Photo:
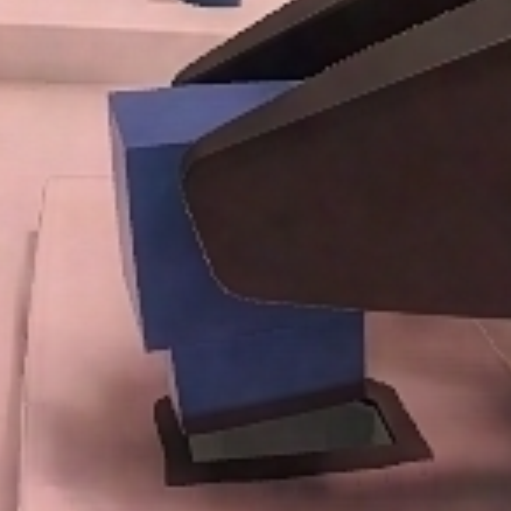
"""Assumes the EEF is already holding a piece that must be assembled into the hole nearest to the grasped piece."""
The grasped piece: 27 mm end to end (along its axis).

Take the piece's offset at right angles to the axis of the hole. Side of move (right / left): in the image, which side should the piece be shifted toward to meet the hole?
Right

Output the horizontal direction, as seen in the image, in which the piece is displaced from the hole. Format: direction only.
left

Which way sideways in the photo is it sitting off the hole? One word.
left

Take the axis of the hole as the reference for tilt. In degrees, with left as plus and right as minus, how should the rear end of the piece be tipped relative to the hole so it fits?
-5°

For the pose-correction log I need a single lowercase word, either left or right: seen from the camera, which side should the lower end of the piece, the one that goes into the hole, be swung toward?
left
